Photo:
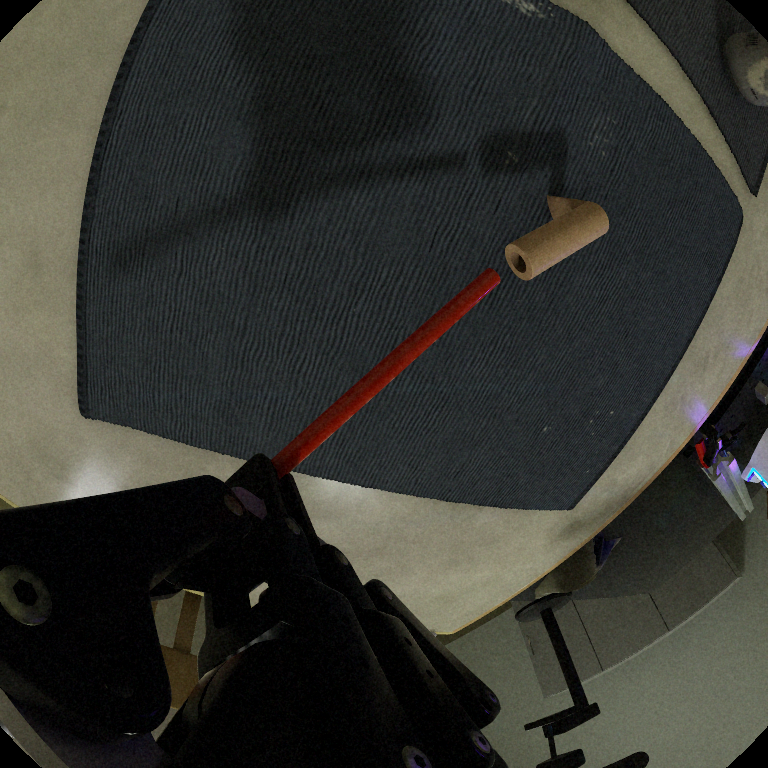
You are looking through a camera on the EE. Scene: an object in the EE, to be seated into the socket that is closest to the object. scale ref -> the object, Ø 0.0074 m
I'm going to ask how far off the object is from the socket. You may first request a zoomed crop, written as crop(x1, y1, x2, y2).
crop(400, 220, 530, 350)
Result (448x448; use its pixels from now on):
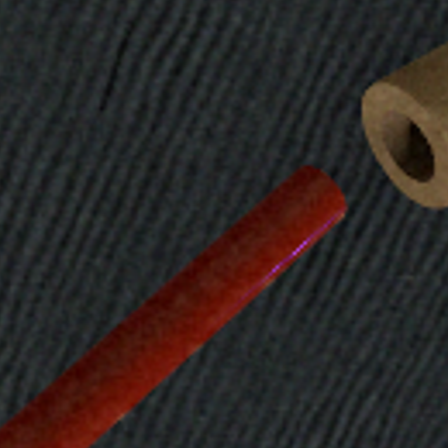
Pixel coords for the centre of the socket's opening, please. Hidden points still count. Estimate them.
(407, 146)
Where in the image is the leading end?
(321, 192)
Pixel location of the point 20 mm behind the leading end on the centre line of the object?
(202, 297)
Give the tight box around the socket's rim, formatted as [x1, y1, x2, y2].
[380, 109, 435, 182]
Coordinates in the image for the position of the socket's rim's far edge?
(390, 156)
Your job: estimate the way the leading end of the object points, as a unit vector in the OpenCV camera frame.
[0.74, -0.66, 0.13]
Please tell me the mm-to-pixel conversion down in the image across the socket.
8.8
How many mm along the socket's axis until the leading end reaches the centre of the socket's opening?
12.6 mm
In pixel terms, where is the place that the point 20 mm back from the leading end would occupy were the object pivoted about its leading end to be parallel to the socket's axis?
(178, 278)
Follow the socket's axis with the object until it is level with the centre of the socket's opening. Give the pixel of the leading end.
(403, 143)
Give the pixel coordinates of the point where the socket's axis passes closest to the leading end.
(324, 195)
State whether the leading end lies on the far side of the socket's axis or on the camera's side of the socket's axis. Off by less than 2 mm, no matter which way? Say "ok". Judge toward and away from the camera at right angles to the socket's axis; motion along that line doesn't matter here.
ok
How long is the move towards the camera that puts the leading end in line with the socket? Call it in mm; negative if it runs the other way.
+0.4
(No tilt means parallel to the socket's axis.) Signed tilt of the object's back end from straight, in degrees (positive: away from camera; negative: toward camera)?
-6.9°
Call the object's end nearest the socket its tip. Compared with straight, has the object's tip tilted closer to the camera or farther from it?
Farther from the camera.
